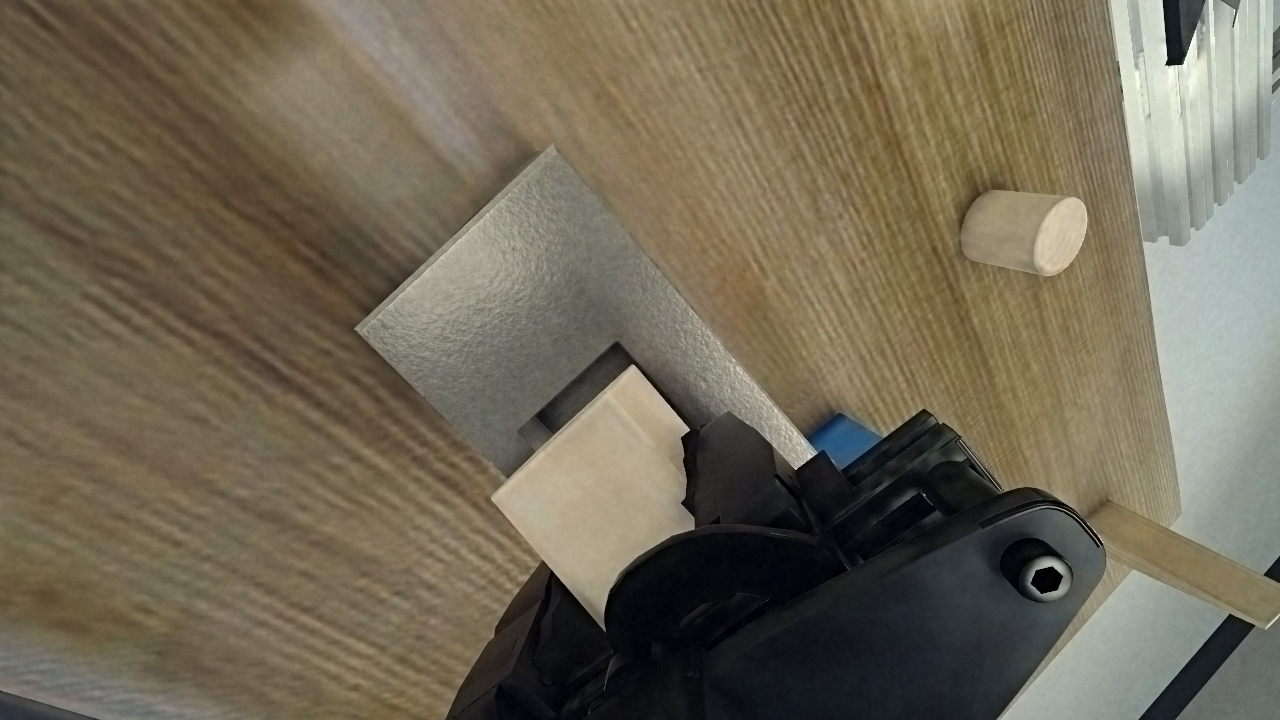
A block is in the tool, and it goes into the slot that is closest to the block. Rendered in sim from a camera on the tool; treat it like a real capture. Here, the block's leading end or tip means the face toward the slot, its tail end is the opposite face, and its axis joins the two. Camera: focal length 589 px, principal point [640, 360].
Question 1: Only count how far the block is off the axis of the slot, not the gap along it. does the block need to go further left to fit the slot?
yes

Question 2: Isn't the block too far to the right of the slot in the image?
Yes

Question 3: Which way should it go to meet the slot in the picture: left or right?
Left

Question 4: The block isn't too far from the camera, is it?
Yes, it is.

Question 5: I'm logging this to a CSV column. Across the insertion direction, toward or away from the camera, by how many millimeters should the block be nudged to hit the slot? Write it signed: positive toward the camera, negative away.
4

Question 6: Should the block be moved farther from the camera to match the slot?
No

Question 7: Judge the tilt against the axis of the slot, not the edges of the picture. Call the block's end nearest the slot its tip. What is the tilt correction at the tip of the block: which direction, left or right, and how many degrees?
Left, 10°

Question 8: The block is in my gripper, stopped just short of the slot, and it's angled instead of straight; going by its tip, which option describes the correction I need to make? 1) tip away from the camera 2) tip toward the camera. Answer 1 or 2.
2

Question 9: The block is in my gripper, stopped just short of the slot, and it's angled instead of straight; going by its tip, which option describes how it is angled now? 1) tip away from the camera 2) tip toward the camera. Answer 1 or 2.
1
